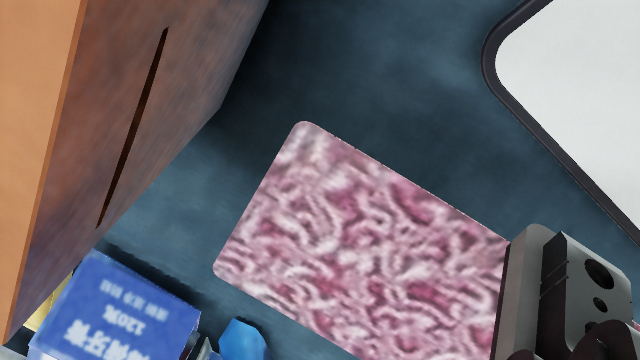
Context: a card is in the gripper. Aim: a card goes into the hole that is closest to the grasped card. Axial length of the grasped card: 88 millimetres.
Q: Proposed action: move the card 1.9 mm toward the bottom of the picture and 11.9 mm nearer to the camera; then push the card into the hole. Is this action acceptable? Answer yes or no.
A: Yes. It's already straight, so go ahead.
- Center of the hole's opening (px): (130, 138)
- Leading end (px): (249, 202)
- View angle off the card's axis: 89°
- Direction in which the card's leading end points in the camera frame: [-0.85, -0.52, -0.05]
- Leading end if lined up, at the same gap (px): (243, 208)
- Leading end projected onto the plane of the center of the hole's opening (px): (145, 138)
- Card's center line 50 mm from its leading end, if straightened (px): (433, 315)
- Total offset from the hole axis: 12.0 mm
